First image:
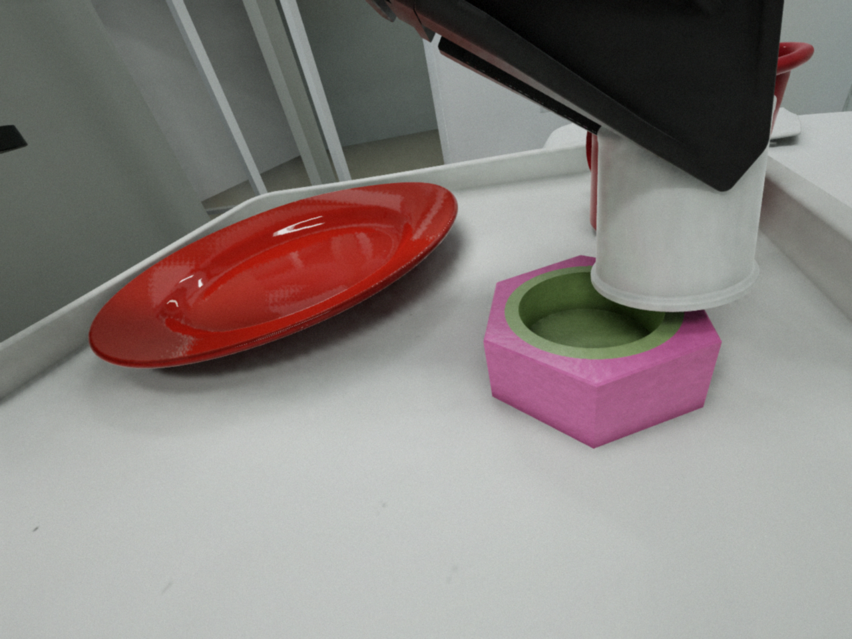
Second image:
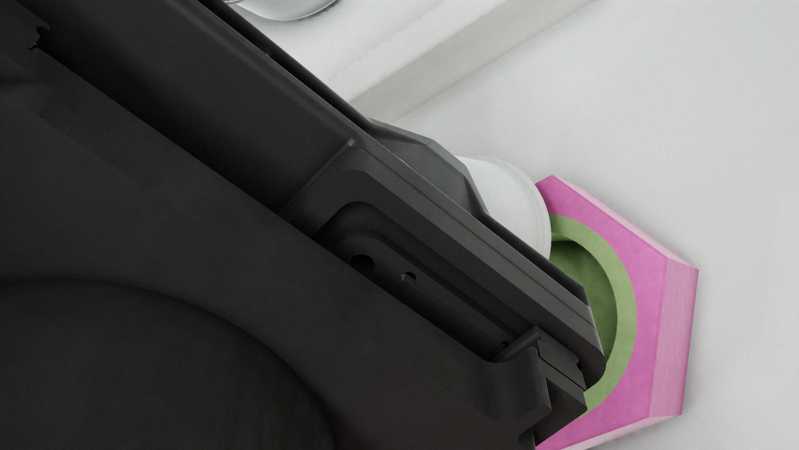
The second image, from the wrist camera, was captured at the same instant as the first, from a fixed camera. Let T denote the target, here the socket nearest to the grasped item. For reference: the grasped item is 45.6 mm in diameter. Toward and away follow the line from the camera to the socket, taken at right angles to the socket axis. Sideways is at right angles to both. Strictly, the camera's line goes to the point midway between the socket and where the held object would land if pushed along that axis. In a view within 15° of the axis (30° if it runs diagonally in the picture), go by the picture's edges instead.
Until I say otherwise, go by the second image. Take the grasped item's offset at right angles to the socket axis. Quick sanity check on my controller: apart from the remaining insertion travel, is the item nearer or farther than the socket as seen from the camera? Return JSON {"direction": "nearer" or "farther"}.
{"direction": "farther"}
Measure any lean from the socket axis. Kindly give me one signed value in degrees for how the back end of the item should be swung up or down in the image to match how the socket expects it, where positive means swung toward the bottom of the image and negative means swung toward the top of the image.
-4°
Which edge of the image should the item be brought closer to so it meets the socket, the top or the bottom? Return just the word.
bottom
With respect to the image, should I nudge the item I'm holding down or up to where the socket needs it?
down
